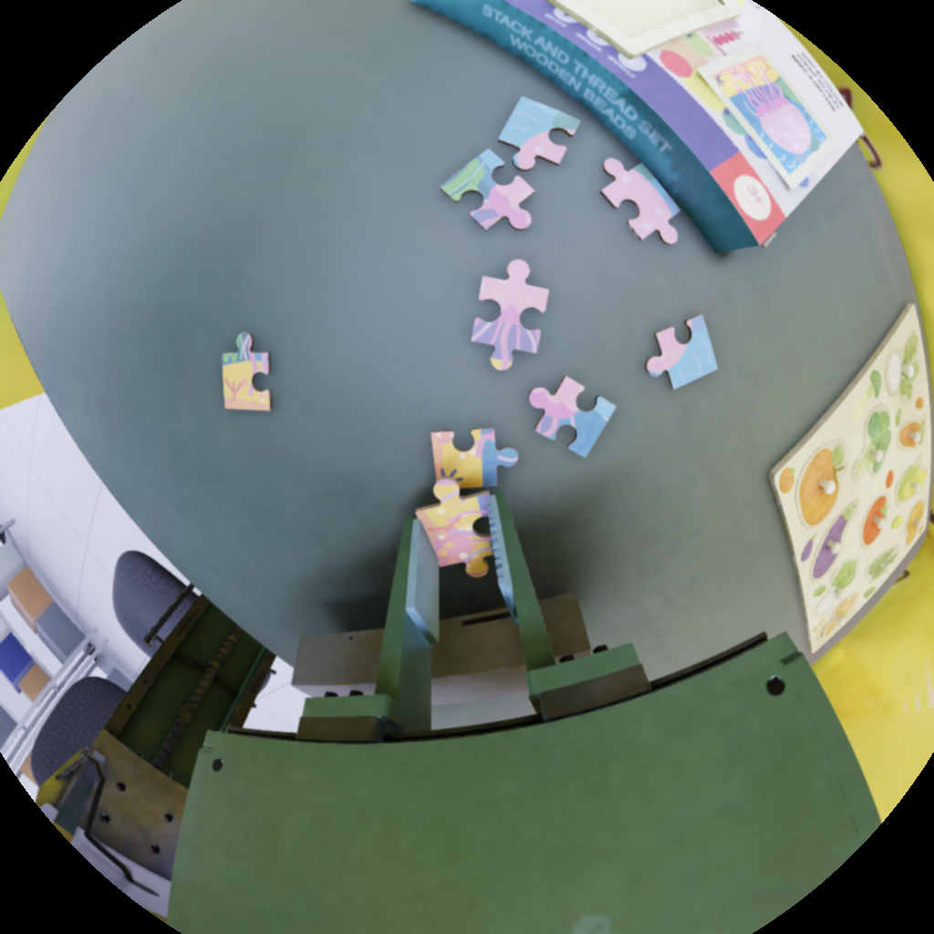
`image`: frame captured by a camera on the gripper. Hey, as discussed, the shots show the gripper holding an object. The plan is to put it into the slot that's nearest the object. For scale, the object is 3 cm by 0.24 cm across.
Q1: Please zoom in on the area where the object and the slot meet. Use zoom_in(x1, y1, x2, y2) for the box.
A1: zoom_in(390, 430, 640, 680)
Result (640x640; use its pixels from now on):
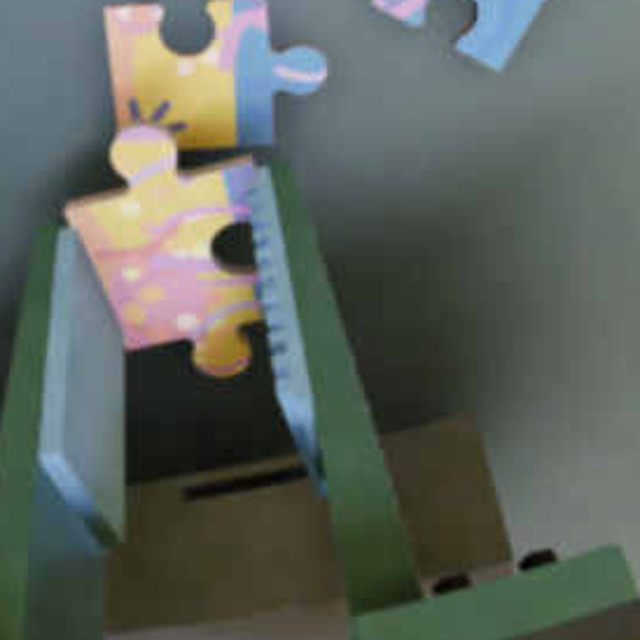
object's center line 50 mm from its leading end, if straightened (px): (142,176)
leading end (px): (229,371)
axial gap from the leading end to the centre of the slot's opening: 23.4 mm
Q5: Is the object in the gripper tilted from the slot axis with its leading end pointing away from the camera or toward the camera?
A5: toward
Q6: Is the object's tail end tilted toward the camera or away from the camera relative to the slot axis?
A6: away
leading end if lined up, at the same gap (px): (231,420)
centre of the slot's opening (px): (261,480)
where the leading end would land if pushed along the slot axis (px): (258,434)
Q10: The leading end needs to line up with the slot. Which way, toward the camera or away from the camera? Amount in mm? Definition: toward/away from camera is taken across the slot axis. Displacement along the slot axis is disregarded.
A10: toward, 9.6 mm
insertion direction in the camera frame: [0.26, 0.74, 0.62]
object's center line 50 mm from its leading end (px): (136,131)
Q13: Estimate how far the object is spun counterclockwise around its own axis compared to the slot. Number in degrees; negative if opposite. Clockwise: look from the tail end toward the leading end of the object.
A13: 0
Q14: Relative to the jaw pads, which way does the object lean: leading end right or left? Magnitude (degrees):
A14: 0°
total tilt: 13°
